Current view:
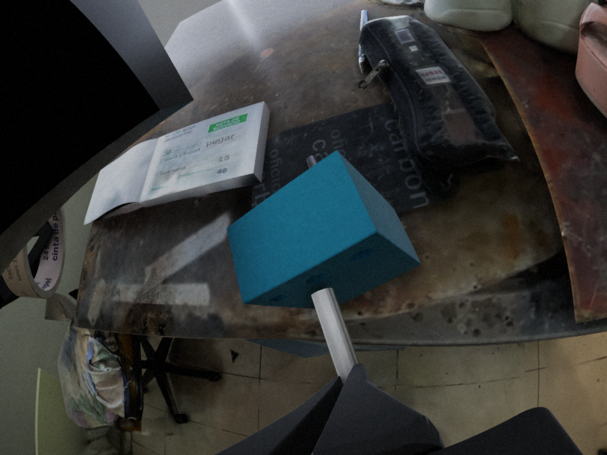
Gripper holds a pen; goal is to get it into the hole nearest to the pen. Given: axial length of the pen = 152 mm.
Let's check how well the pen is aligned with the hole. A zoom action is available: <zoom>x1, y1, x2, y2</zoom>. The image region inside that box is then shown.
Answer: <zoom>250, 260, 380, 390</zoom>
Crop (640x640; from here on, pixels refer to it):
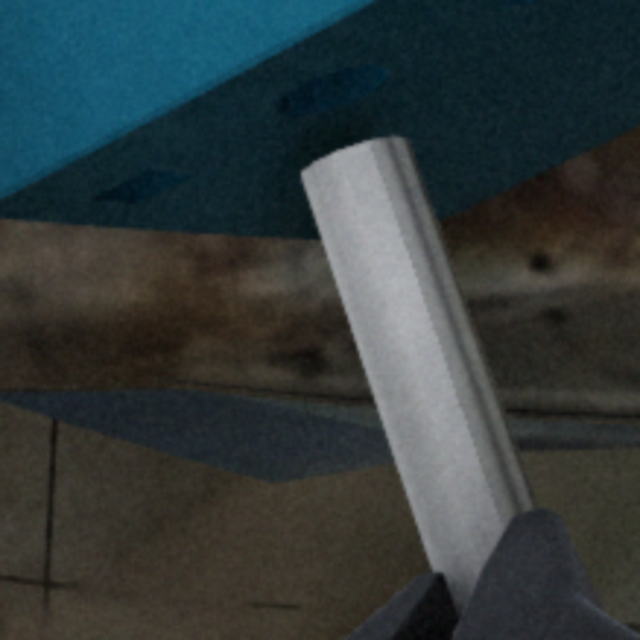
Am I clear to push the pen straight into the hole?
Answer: No. Shift the pen 3.1 mm farther from the camera. Then slide it straight in.
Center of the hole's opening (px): (332, 91)
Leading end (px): (355, 159)
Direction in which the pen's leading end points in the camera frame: [-0.29, -0.84, 0.45]
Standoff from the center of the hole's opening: 7.6 mm
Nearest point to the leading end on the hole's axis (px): (358, 167)
